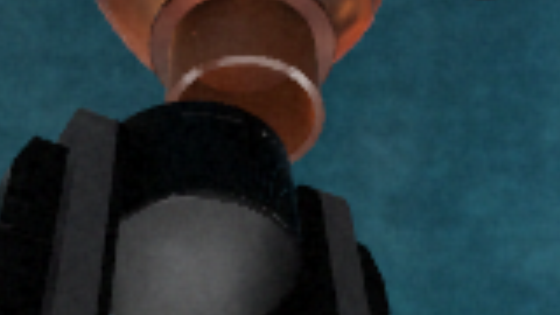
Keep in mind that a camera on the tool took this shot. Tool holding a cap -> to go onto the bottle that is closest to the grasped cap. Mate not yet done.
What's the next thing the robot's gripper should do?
Swing the cap's back end 3.6° left, pivoting on its leading end. Shift the cap 8.0 mm right and 3.5 mm toward the camera. Then slide it straight on.
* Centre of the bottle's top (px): (244, 118)
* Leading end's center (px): (191, 175)
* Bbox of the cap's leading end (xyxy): [90, 99, 290, 243]
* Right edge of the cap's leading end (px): (290, 171)
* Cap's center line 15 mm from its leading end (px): (194, 258)
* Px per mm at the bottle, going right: 6.4
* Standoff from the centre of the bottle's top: 8.5 mm
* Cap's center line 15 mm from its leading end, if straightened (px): (187, 259)
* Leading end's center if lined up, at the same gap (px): (244, 158)
